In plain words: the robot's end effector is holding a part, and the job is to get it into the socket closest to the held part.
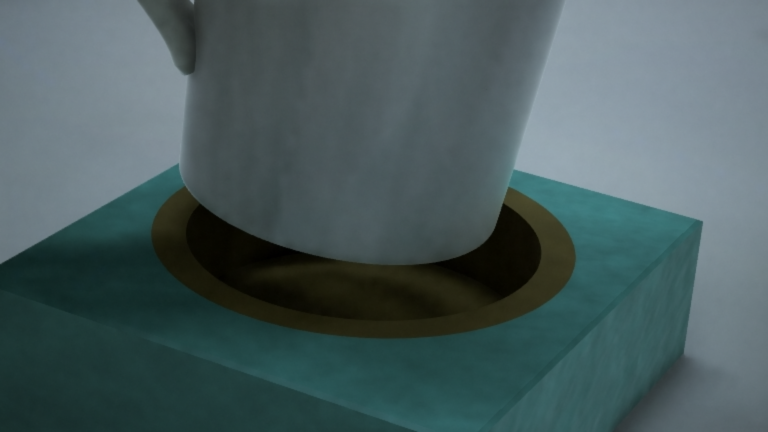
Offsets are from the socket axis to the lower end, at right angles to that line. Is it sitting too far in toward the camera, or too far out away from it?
Too far out away from it
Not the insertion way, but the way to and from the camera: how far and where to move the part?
3 mm closer to the camera
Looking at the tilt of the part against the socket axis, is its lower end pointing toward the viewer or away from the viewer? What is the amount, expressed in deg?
toward, 1 degree
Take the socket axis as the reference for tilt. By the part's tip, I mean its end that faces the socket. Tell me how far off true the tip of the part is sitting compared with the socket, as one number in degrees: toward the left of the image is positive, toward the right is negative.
7°
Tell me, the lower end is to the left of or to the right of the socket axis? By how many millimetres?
left, 6 mm
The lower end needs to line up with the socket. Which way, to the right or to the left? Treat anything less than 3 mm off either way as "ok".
right
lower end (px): (337, 192)
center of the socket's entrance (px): (364, 236)
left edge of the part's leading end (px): (178, 163)
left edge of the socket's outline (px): (186, 225)
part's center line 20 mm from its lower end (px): (355, 108)
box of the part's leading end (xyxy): [179, 127, 494, 267]
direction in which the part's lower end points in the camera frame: [-0.19, 0.90, 0.40]
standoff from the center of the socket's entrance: 9 mm
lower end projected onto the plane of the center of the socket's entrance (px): (335, 229)
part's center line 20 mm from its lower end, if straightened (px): (343, 107)
